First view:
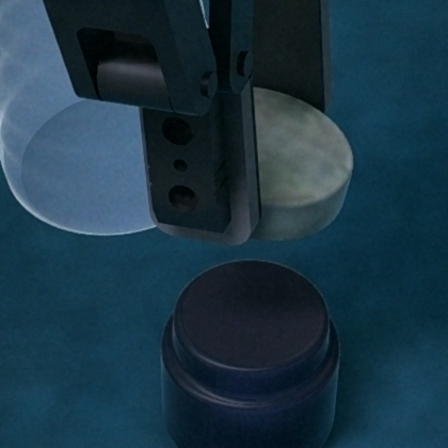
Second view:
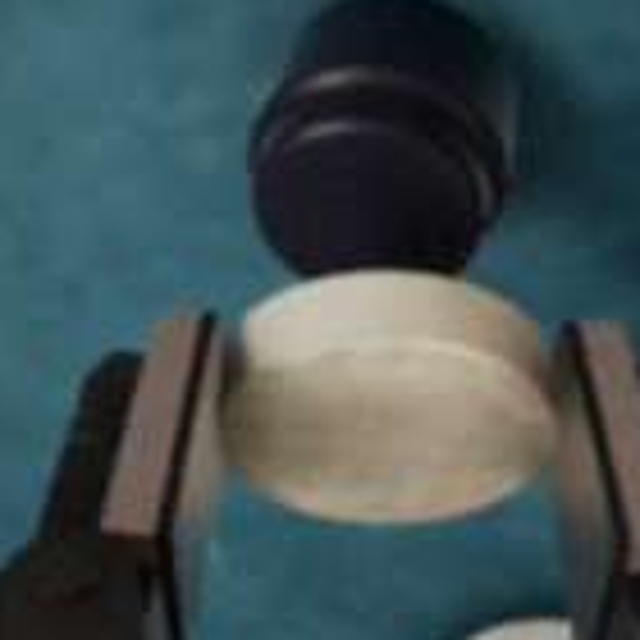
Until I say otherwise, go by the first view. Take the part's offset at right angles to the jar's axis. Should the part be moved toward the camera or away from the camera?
toward the camera

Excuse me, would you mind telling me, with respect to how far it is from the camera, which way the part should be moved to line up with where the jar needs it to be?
Nearer the camera

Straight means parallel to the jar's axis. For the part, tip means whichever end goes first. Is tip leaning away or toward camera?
toward

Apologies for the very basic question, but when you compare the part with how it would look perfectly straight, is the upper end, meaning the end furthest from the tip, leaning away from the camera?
Yes

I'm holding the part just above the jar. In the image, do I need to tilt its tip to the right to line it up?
Yes

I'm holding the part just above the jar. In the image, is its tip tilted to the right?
No

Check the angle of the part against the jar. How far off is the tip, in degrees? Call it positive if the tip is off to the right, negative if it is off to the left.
-10°

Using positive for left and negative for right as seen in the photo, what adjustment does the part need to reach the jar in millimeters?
-0.8 mm

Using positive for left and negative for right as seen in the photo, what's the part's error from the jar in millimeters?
+0.8 mm
